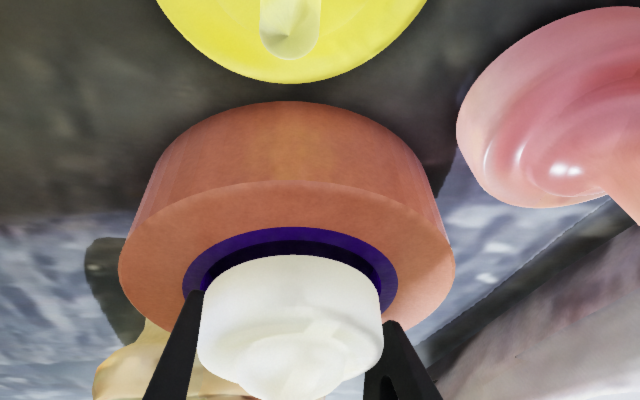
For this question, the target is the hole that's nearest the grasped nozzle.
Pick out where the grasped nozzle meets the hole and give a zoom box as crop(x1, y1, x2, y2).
crop(130, 80, 450, 400)
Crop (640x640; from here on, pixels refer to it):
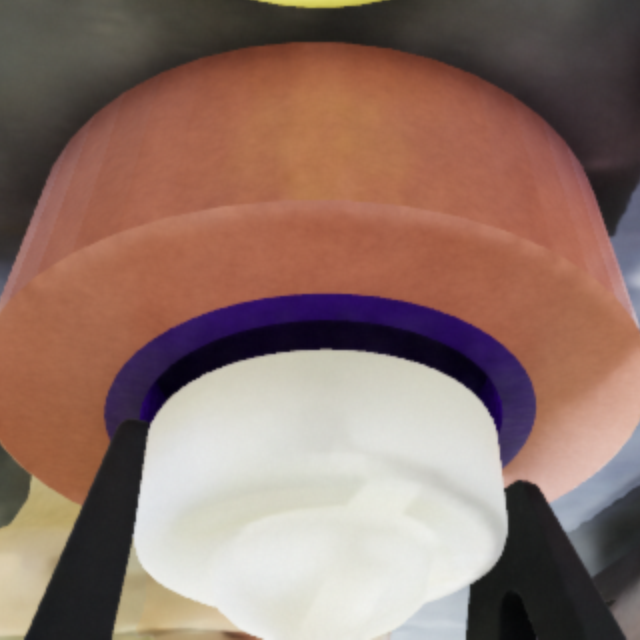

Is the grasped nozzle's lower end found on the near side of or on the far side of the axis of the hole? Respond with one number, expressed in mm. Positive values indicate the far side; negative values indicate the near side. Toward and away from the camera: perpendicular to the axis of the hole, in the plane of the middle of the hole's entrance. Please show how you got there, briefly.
Leading end at (323, 448), hole at (323, 435)
Gap along the axis ≈ 1.0 mm
Pushed straight in, it lands at (323, 443)
Its miss has a component of 8.2 px to the far side
Scale that way ≈ 3.16 px/mm
Offset = 8.2 / 3.16 = 2.6 mm
=> +2.6

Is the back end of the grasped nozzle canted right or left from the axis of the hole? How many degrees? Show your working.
Leading end at (323, 448)
20 mm back along its center line: (322, 582)
If it were straight, that would be at (321, 582)
The difference has a component of 0.9 px right
At about 7.28 px/mm, that's 0.9 / 7.28 = 0.1 mm
Its back end leans asin(0.1 / 20) = 0° that way
=> 0°
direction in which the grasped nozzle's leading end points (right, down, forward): [-0.04, -0.73, 0.68]
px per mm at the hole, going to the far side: 3.2
